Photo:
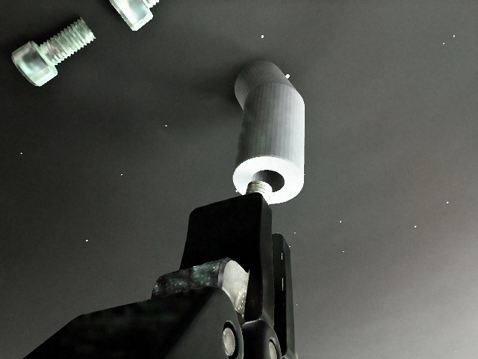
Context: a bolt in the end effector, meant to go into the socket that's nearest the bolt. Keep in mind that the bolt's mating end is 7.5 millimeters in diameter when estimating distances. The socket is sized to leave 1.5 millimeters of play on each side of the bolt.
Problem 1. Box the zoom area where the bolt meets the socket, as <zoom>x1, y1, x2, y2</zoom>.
<zoom>220, 120, 320, 220</zoom>
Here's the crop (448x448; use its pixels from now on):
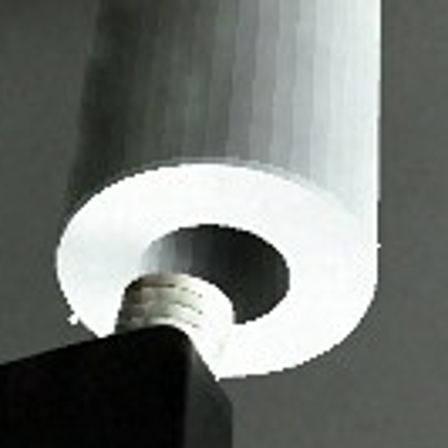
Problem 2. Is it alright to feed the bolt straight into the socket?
Not yet. Swing the bolt's rear end 6.8° right and 4.2° towards the camera, pivoting on its leading end. Move the bolt 2.2 mm right and 2.1 mm away from the camera. Then push it straight in.
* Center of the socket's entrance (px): (214, 276)
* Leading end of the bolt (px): (177, 308)
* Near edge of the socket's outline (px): (219, 224)
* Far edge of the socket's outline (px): (208, 326)
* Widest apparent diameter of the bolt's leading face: 114 px
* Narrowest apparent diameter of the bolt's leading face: 67 px
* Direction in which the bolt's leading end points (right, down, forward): [0.23, -0.77, 0.60]
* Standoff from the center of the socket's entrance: 5.0 mm
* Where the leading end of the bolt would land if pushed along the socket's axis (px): (183, 253)
